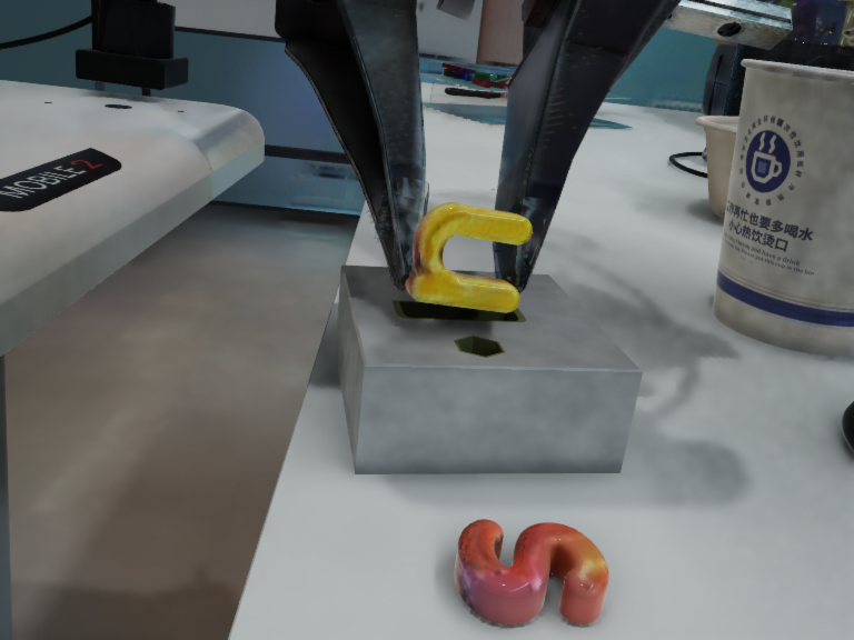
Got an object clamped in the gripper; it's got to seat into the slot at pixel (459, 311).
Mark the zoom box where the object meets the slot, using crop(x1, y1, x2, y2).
crop(310, 150, 590, 430)
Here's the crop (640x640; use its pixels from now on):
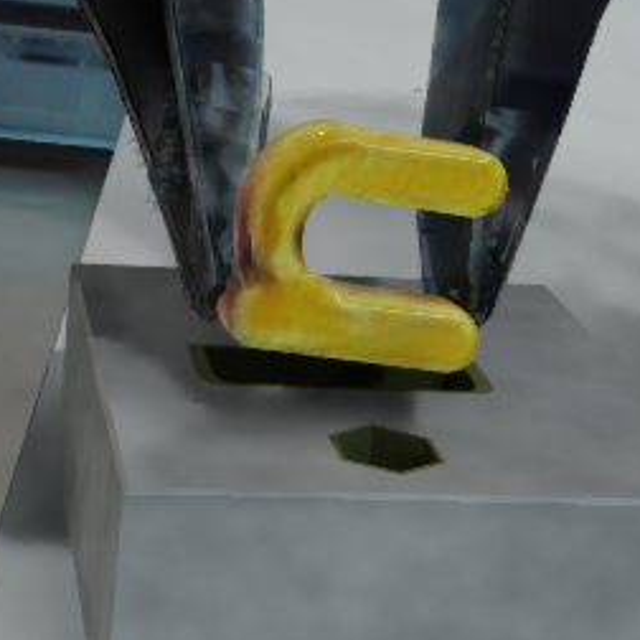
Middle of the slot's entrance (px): [340, 368]
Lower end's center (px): [342, 356]
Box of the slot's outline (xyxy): [202, 346, 481, 391]
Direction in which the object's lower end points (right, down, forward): [-0.17, 0.96, 0.22]
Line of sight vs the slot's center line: 70°
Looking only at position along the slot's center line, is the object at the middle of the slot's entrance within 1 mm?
No
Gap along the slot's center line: 0.67 cm
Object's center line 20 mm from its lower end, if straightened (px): [369, 148]
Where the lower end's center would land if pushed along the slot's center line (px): [334, 421]
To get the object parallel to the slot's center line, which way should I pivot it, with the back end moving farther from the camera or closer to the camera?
Closer
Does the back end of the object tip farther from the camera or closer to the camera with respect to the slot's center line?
Farther
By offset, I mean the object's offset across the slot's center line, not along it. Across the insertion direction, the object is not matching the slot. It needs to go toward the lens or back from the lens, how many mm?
Back from the lens, 14.7 mm.
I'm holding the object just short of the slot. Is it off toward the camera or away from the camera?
It's off toward the camera.
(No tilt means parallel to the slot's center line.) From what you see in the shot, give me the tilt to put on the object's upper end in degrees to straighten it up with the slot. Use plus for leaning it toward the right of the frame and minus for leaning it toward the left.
-3°
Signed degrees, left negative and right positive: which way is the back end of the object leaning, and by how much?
+3°
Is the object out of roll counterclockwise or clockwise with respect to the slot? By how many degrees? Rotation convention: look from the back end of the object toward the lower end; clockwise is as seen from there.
Clockwise, 1°
